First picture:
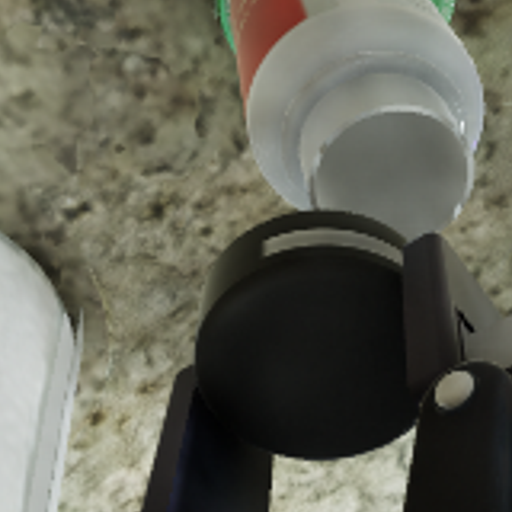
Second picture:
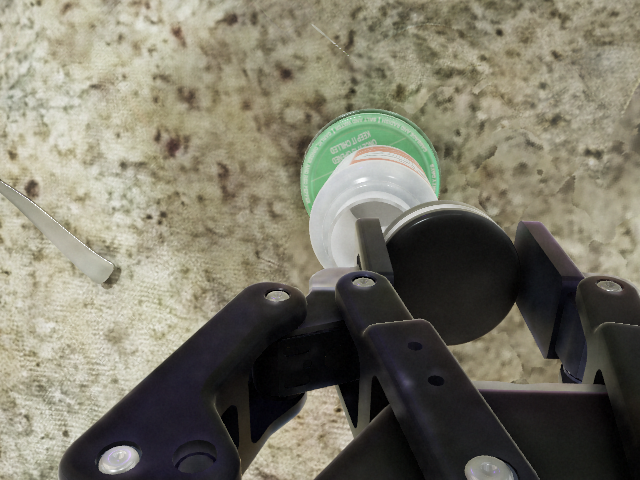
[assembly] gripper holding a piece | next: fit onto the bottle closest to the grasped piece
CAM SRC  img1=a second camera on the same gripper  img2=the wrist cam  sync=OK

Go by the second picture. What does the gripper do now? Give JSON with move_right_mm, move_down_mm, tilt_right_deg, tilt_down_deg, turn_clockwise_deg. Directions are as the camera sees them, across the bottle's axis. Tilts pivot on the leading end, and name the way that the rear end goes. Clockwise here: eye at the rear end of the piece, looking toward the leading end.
{"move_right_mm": -19.9, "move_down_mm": -0.6, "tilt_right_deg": -5, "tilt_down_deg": -3, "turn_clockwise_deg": 0}
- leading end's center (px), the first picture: (318, 308)
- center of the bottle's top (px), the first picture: (392, 180)
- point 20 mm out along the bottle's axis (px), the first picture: (417, 244)
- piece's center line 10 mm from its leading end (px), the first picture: (321, 349)
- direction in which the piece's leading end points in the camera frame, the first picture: [-0.02, -0.38, 0.93]
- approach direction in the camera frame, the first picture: [-0.12, -0.38, 0.92]
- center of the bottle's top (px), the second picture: (374, 244)
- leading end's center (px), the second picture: (440, 265)
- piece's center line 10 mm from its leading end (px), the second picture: (446, 276)
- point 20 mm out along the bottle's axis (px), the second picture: (373, 260)
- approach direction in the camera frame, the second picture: [0.11, -0.24, 0.97]
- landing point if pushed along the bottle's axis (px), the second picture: (434, 247)
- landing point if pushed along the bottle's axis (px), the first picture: (303, 236)
